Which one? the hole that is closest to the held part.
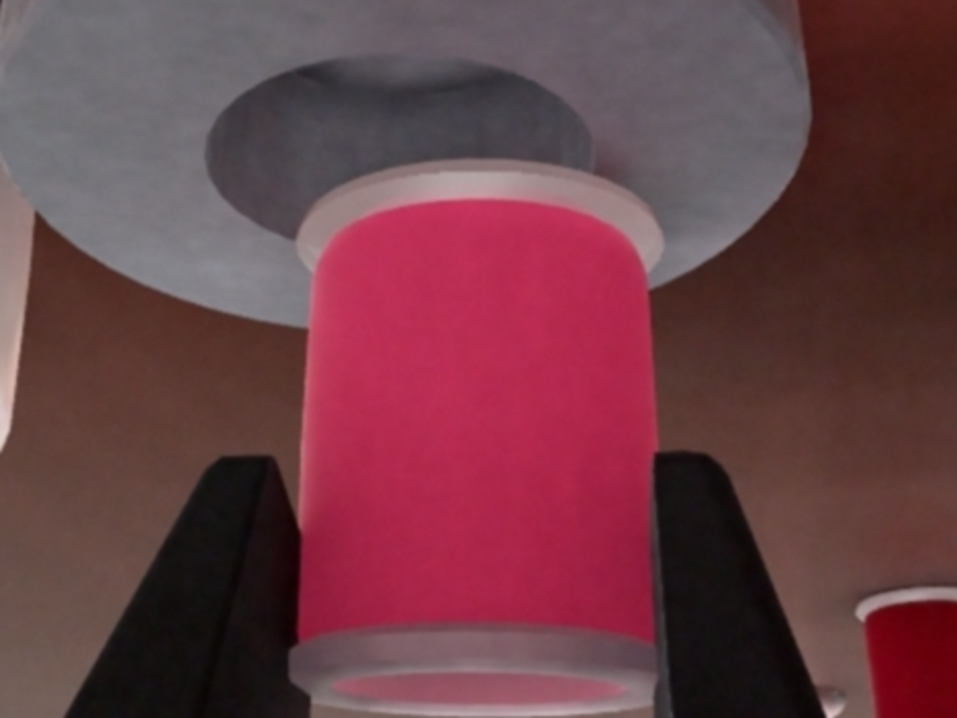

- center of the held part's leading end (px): (479, 237)
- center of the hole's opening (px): (400, 166)
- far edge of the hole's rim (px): (404, 257)
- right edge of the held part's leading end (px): (662, 238)
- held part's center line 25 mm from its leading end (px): (478, 643)
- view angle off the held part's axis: 67 degrees
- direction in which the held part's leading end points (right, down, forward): [0.02, -0.93, 0.37]
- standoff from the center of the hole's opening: 4 mm
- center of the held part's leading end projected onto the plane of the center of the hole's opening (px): (478, 178)
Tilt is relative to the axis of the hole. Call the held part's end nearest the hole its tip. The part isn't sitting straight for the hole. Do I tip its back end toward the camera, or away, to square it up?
Toward
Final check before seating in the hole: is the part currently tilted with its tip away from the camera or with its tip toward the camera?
It is tilted with its tip 5° toward the camera.
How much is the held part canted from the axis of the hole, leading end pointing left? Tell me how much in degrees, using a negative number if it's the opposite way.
-1
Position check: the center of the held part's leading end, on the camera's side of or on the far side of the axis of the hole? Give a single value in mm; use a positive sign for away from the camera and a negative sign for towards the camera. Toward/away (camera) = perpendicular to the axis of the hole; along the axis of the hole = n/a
2
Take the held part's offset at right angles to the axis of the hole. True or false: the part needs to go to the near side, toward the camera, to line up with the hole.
True
